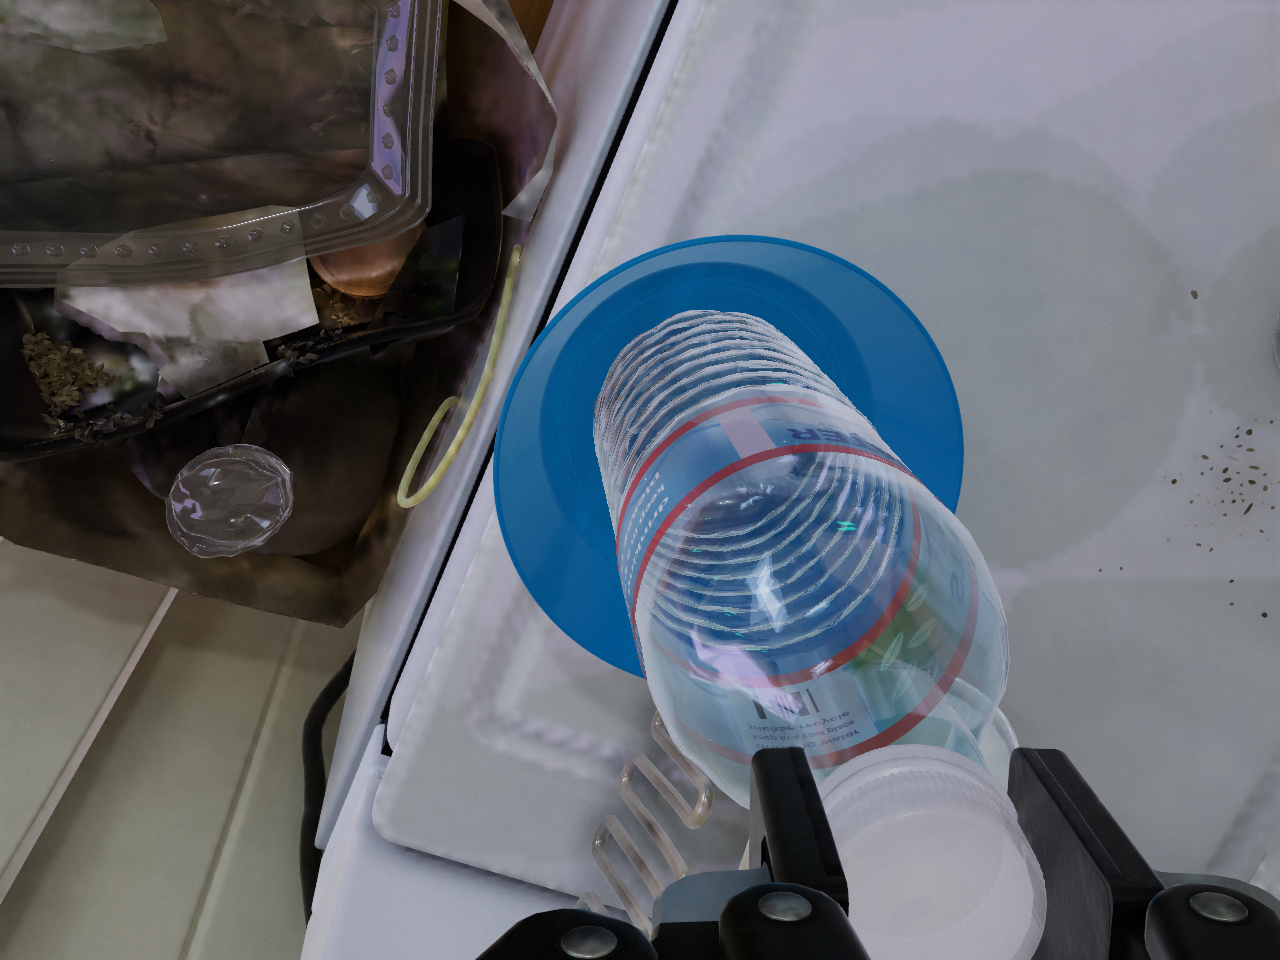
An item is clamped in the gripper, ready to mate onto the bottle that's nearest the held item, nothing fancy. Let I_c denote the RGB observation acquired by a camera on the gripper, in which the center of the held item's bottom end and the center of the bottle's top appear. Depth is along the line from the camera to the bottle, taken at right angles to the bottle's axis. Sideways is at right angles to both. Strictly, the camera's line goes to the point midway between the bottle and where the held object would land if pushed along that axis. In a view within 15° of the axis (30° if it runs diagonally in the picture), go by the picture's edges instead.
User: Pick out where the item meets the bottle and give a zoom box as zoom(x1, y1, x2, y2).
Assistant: zoom(650, 500, 1110, 960)
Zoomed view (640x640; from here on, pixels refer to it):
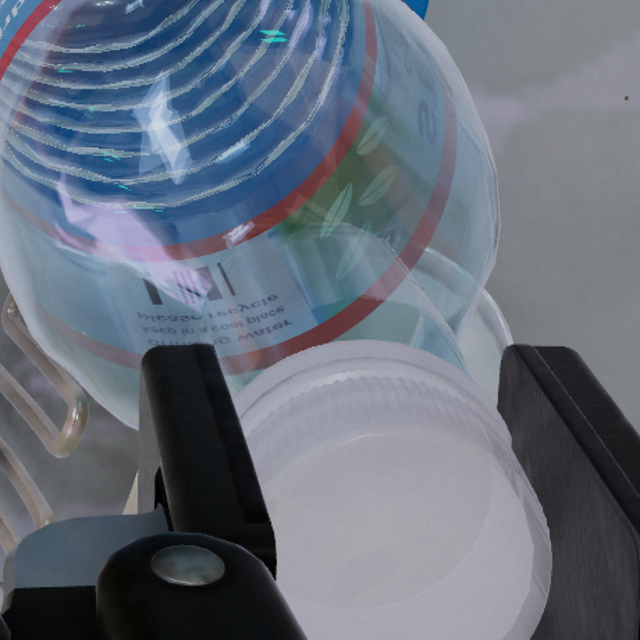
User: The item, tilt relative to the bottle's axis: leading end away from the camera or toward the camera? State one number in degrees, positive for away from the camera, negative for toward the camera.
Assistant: 9
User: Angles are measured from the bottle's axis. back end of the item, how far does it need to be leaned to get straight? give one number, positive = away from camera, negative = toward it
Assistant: +9°
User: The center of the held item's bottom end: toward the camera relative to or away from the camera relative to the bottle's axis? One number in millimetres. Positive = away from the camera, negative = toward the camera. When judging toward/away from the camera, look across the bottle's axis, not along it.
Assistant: -6.4
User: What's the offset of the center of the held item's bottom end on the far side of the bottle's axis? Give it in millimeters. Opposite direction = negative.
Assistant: -6.4
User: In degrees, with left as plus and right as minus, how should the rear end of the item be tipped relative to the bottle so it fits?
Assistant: -3°
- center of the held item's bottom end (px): [357, 487]
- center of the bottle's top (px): [355, 406]
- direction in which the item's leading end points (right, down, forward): [0.01, -0.21, 0.98]
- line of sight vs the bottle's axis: 36°
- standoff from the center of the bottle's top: 19.4 mm
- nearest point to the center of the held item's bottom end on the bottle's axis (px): [419, 521]
